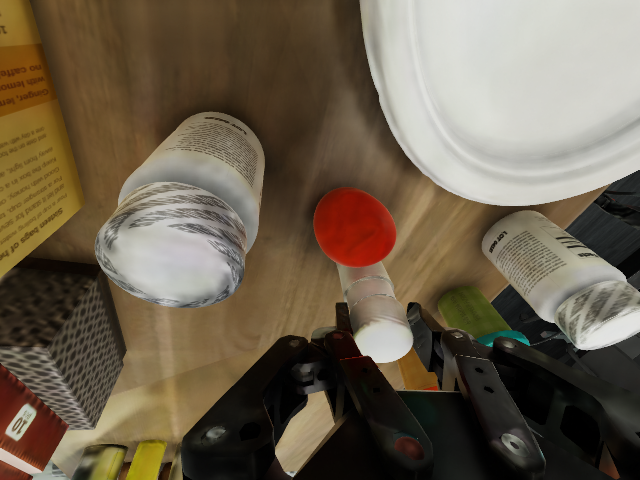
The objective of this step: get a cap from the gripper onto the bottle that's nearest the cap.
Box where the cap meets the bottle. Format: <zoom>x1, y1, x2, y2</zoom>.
<zoom>320, 280, 430, 390</zoom>
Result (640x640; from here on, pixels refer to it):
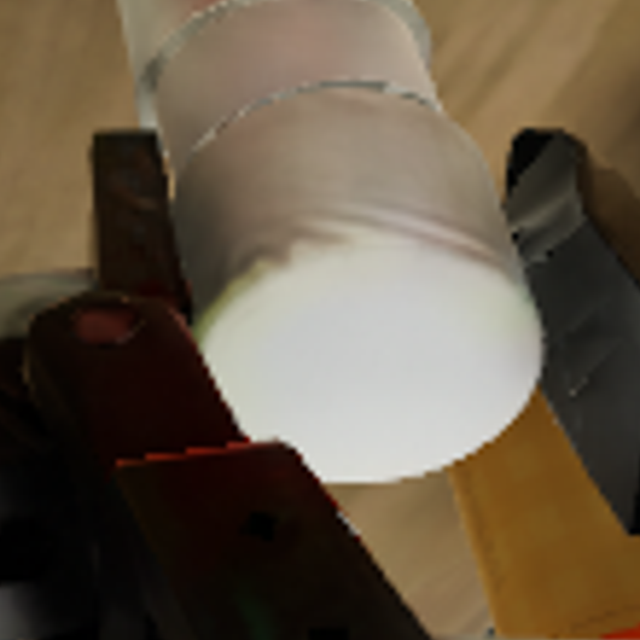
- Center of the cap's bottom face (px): (329, 212)
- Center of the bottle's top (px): (315, 174)
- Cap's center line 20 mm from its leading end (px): (368, 376)
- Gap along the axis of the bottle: 5.9 mm
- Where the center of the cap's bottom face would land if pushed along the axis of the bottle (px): (314, 165)

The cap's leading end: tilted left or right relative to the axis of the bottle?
Right

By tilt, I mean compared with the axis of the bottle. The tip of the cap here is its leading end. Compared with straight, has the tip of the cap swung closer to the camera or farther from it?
farther

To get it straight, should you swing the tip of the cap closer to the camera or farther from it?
closer

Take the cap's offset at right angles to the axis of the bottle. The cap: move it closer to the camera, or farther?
Farther
